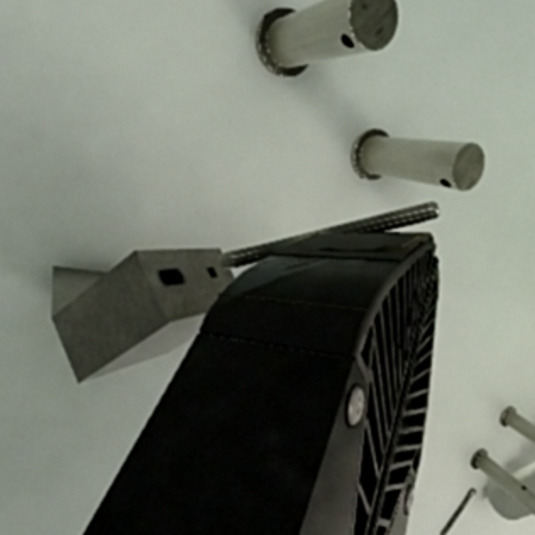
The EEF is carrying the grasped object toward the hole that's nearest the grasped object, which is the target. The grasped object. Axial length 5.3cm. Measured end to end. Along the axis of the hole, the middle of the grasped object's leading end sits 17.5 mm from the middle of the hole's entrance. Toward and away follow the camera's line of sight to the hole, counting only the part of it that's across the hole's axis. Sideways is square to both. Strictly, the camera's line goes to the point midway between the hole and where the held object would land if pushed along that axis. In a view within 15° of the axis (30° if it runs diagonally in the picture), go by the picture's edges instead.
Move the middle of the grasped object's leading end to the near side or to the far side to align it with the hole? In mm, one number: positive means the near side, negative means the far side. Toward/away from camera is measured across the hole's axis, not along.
-4.0
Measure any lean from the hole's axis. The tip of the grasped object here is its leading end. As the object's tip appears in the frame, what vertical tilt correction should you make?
Tip tilted down
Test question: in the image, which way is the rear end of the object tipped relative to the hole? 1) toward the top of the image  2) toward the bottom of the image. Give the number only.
2
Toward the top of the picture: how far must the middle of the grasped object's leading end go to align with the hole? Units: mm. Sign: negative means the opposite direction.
4.3
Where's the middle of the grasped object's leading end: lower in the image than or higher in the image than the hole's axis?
lower
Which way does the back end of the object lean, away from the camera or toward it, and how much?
Away from the camera, 3 degrees.
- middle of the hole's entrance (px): (171, 276)
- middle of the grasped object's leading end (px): (220, 262)
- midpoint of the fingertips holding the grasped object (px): (372, 231)
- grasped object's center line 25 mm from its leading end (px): (314, 239)
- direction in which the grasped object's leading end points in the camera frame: [-0.94, 0.22, 0.26]
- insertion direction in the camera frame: [-0.78, 0.50, 0.38]
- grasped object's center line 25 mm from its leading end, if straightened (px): (297, 208)
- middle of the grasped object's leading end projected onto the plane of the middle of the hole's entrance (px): (173, 295)
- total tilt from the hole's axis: 20 degrees
